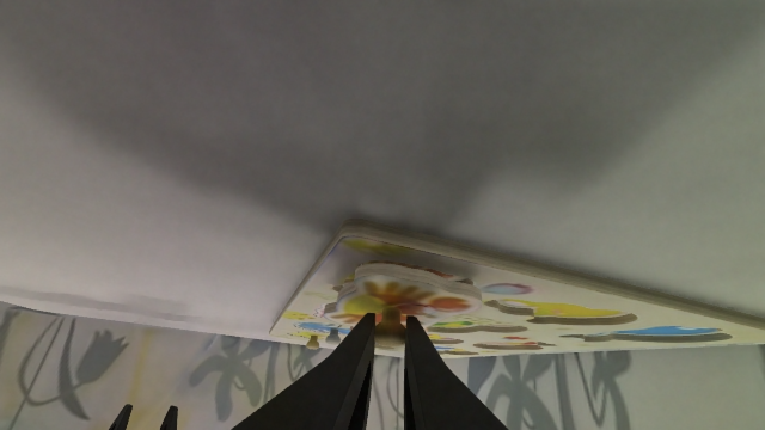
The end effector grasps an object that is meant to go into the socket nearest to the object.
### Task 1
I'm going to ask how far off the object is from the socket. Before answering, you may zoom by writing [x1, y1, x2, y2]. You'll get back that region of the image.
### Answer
[210, 70, 540, 400]
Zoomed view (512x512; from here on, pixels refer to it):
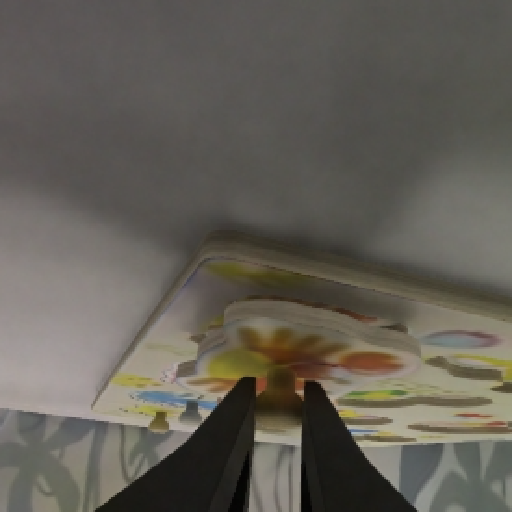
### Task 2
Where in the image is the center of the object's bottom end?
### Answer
(288, 359)
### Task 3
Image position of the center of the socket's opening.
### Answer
(290, 336)
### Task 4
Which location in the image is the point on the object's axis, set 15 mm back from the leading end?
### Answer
(283, 426)
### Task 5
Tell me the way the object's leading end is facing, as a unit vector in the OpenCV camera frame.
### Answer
[0.09, -0.82, 0.56]
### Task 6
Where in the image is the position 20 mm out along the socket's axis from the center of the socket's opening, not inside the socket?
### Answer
(284, 415)
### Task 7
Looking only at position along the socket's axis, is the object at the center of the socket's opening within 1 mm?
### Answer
No
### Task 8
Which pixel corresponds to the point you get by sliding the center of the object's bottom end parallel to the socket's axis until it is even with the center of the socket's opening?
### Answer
(290, 321)
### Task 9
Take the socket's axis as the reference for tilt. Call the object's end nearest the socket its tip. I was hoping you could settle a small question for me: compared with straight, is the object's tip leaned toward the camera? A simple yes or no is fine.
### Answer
No
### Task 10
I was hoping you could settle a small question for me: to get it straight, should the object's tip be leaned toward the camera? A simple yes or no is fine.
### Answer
Yes
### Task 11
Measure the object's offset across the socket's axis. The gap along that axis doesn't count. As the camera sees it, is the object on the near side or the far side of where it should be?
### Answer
the near side
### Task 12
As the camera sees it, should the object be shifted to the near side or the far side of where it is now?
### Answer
the far side
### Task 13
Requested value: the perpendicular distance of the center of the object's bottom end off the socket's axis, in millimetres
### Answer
13.6 mm
